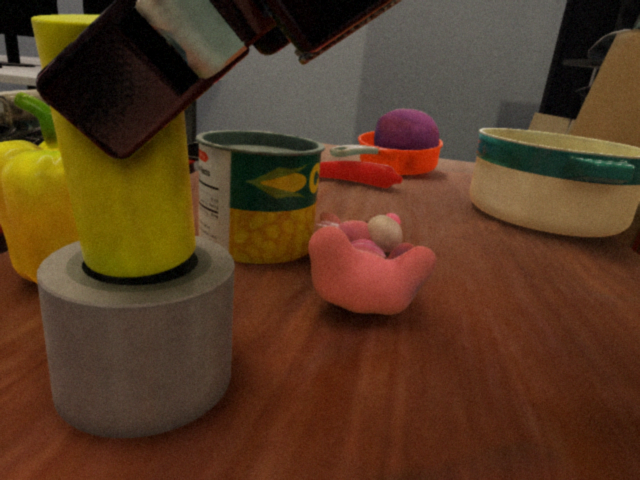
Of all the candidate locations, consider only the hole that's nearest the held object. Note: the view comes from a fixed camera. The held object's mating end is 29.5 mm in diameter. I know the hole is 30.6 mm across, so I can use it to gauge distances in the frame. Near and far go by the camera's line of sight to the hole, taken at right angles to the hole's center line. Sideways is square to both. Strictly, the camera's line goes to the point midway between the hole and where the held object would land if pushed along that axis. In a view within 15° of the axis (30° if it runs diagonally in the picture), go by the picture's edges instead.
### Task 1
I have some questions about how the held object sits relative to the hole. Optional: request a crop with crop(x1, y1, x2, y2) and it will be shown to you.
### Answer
crop(20, 100, 250, 330)
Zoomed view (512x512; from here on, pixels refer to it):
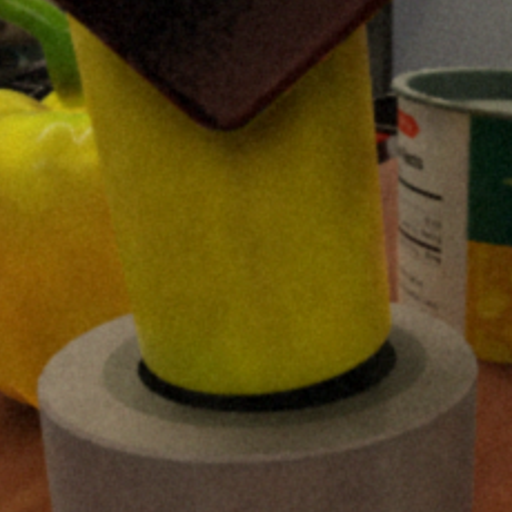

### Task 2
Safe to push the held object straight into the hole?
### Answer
No. Swing the held object's top 5° right and 6° farther from the camera, pivoting on its bottom. Then push it straight in.

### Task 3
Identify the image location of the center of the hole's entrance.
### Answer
(272, 358)

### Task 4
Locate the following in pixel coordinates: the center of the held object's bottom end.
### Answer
(271, 333)

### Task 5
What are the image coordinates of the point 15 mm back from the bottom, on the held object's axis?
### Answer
(253, 223)

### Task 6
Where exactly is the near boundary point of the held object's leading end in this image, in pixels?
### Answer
(275, 394)

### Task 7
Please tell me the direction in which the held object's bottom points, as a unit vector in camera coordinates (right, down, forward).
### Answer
[-0.05, 0.88, 0.47]

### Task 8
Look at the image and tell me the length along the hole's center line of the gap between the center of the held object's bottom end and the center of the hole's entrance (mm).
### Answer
3.6

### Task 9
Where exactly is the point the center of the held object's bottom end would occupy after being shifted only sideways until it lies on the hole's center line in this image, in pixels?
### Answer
(271, 332)

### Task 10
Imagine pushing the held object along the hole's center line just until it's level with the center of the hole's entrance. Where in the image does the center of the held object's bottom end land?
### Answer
(272, 359)

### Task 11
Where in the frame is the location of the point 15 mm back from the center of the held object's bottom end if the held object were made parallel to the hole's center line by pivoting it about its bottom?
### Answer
(266, 217)
